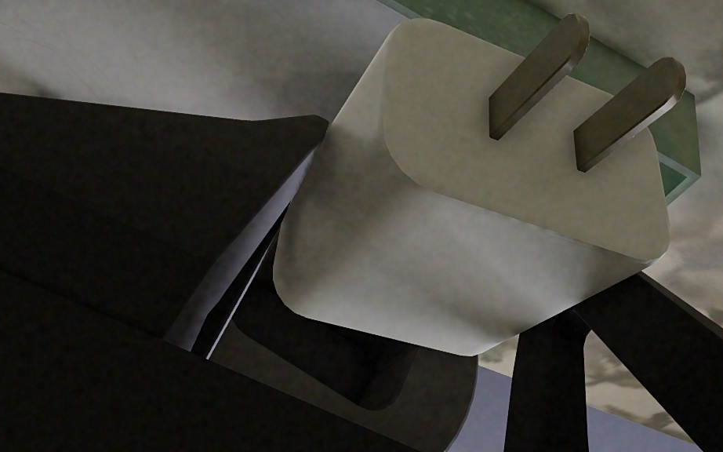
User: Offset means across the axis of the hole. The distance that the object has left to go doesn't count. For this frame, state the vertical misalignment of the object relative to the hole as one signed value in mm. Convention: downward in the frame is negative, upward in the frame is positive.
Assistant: -5 mm
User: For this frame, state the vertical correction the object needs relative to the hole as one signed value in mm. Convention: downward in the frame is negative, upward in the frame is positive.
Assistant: +5 mm
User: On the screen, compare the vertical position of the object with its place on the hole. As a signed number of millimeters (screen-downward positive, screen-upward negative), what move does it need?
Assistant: -5 mm
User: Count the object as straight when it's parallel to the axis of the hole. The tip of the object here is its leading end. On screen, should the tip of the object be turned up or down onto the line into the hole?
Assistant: down
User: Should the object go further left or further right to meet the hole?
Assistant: right
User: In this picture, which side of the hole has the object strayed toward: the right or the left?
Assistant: It has strayed toward the left.
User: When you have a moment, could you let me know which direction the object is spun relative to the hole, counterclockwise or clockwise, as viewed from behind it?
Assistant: Counterclockwise
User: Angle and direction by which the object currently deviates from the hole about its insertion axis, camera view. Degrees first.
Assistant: 21° counterclockwise
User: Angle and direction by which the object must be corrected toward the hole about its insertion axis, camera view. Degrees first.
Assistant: 21° clockwise
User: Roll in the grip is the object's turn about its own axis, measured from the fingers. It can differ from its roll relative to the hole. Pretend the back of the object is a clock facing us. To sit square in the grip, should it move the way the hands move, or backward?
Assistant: It should move the way the hands move, 13°.
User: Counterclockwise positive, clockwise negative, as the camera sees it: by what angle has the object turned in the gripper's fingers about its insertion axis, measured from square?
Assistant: 13°
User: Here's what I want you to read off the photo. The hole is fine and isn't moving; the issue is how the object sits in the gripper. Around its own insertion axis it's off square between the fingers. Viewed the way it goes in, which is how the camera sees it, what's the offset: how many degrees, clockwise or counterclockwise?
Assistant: 13 degrees counterclockwise
